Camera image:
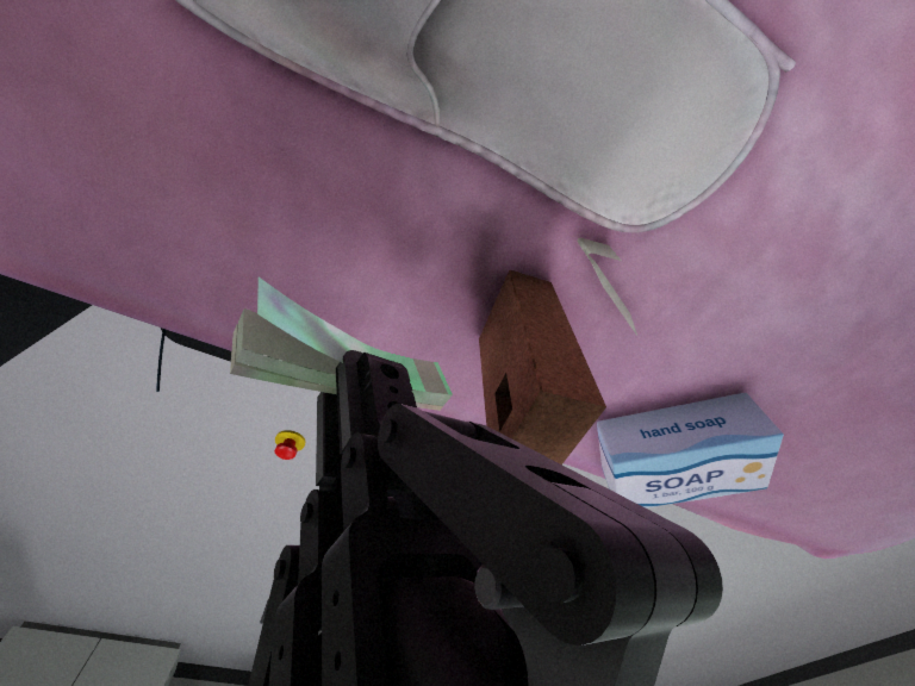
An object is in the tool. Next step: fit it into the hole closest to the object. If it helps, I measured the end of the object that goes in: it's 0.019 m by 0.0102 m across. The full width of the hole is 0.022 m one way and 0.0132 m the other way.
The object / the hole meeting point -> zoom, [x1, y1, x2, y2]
[300, 210, 600, 510]
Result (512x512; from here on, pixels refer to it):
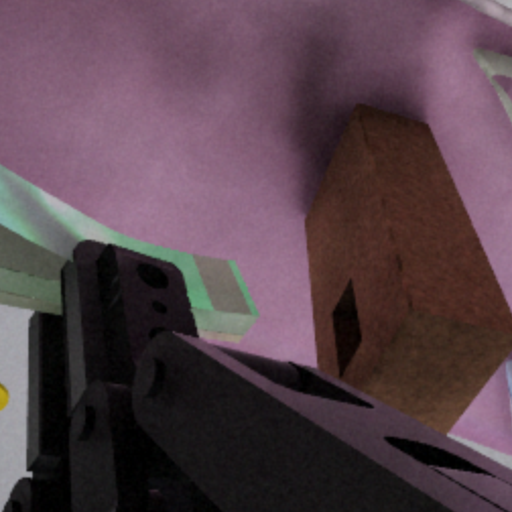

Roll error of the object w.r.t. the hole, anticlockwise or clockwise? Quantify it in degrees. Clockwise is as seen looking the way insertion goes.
3° anticlockwise

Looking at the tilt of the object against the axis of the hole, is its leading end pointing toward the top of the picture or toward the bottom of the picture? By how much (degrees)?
0°

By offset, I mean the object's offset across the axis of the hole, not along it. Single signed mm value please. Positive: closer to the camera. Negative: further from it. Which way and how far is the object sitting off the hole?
-7.4

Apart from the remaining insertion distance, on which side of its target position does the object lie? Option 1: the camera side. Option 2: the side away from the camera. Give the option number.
2

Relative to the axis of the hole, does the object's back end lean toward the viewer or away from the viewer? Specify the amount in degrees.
27° toward

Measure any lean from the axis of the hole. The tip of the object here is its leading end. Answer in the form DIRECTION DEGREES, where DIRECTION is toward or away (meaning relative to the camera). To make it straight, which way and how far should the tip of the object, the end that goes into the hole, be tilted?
toward 27

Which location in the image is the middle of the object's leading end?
(236, 300)

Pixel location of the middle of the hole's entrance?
(345, 326)

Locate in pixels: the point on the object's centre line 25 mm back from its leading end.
(147, 279)

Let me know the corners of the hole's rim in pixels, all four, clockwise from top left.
(351, 276), (362, 340), (339, 379), (331, 313)

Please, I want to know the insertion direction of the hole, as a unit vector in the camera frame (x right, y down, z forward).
[0.95, 0.25, 0.19]

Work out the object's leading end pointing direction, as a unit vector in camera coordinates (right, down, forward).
[0.75, 0.25, 0.61]

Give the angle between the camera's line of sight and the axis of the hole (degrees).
71

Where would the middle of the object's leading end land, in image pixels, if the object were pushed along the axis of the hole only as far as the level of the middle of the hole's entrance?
(336, 324)

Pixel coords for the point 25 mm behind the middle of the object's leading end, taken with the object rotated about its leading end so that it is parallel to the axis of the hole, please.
(134, 276)
